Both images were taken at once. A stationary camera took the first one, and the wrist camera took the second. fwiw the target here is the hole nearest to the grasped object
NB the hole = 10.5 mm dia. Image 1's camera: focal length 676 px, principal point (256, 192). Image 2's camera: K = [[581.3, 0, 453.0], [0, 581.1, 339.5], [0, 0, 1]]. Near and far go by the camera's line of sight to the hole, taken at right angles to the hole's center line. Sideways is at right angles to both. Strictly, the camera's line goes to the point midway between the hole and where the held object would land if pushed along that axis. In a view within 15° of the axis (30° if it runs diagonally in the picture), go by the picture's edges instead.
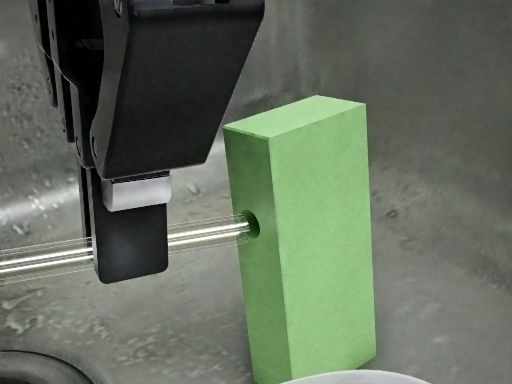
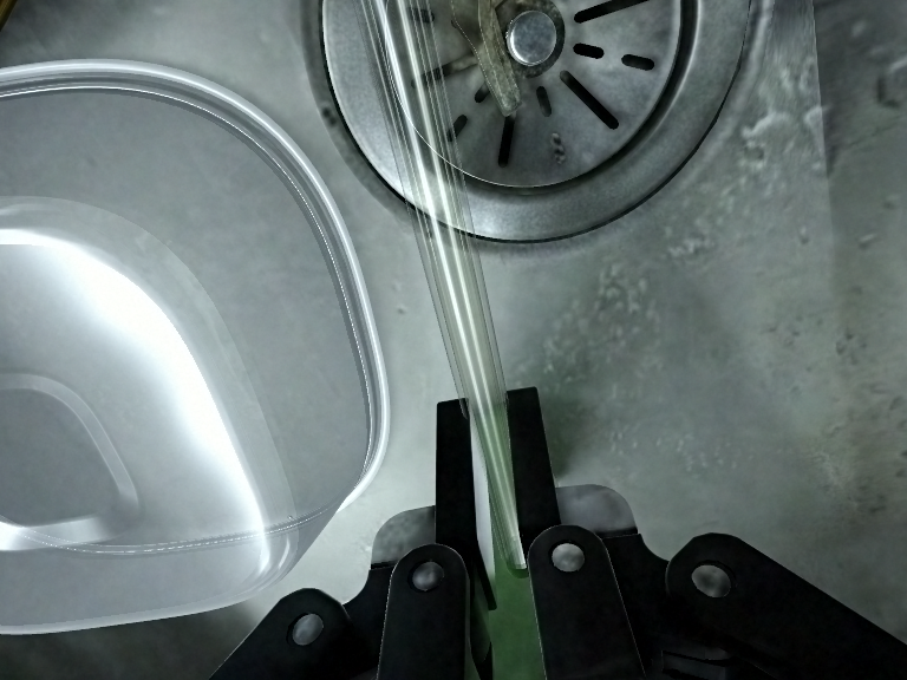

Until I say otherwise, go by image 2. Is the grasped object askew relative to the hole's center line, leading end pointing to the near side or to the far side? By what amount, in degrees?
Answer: Far side, 11 degrees
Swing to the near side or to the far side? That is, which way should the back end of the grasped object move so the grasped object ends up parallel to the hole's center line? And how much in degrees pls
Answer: Far side, 11 degrees
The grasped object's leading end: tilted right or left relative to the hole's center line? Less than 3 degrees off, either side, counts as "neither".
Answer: Left
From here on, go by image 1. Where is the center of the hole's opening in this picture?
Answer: (249, 223)
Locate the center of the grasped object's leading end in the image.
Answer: (244, 228)
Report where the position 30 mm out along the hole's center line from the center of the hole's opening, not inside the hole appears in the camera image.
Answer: (176, 256)
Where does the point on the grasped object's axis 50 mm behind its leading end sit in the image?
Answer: (95, 252)
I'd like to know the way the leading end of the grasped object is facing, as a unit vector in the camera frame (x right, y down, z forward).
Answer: [0.90, -0.12, 0.42]
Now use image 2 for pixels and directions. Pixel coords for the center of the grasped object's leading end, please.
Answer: (519, 552)
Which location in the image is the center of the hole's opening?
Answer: (525, 560)
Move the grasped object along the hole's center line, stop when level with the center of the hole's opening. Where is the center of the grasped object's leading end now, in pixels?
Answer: (523, 558)
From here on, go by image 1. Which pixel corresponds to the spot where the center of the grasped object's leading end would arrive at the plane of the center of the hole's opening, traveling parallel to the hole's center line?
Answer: (250, 225)
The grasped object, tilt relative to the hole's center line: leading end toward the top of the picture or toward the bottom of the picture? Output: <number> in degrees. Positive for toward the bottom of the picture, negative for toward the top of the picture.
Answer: 14
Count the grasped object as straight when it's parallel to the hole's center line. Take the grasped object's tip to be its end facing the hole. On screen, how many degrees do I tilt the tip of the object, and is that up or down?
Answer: 14°, up
